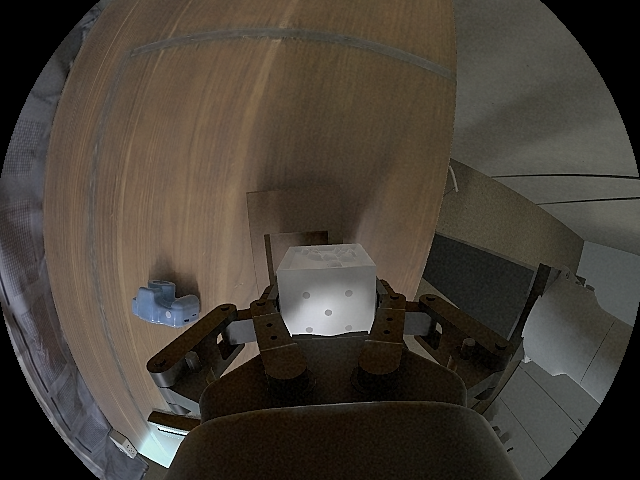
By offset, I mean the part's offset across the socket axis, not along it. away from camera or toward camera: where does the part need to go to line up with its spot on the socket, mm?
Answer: toward camera, 3 mm
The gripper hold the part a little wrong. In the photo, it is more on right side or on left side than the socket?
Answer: Right side
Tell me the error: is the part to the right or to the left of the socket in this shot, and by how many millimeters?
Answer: To the right, 24 millimeters
